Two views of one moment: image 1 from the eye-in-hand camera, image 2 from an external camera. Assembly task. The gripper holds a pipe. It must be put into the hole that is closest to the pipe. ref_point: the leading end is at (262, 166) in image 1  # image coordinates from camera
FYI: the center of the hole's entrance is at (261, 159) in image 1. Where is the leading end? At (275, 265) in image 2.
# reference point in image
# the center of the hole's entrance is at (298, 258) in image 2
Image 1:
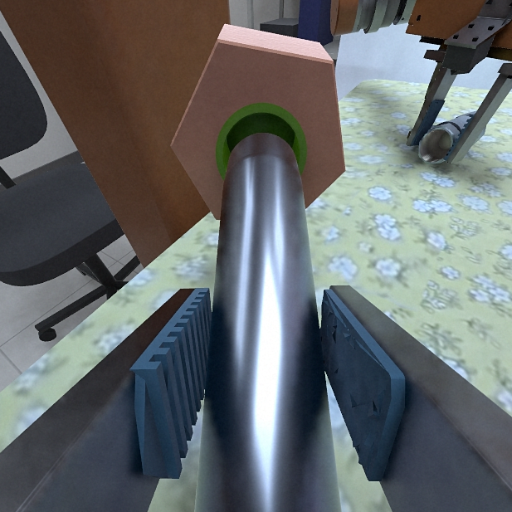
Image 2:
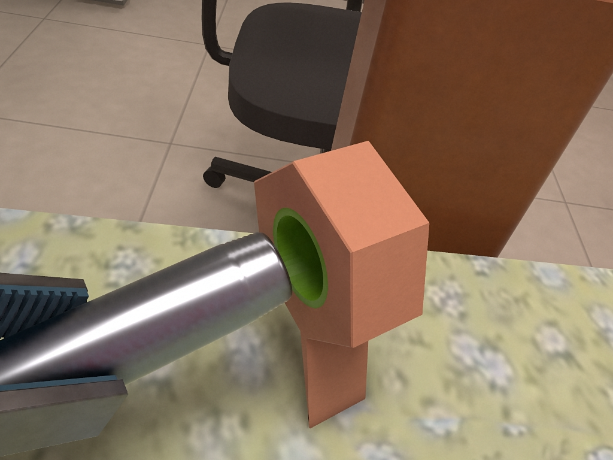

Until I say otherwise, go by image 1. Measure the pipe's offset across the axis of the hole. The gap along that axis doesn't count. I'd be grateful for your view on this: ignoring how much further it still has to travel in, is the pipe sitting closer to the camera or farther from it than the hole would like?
closer
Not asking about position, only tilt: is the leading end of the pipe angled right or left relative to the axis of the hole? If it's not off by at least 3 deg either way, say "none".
none
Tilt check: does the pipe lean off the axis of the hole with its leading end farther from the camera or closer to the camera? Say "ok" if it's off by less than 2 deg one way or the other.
Closer
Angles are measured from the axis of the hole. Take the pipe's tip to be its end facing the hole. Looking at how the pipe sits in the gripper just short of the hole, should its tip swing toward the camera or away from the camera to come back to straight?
Its tip should swing 9.1° away from the camera.
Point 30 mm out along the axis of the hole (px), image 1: (262, 194)
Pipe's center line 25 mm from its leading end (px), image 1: (262, 207)
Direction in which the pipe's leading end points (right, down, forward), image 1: [0.00, -0.90, 0.44]
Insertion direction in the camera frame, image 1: [0.00, -0.81, 0.58]
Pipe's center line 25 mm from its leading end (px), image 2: (216, 292)
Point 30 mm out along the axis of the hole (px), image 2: (231, 283)
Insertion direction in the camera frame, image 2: [0.85, -0.29, 0.44]
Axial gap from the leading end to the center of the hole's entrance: 0.0113 m
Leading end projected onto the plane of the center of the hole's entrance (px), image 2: (299, 255)
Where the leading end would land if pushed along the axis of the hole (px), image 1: (261, 154)
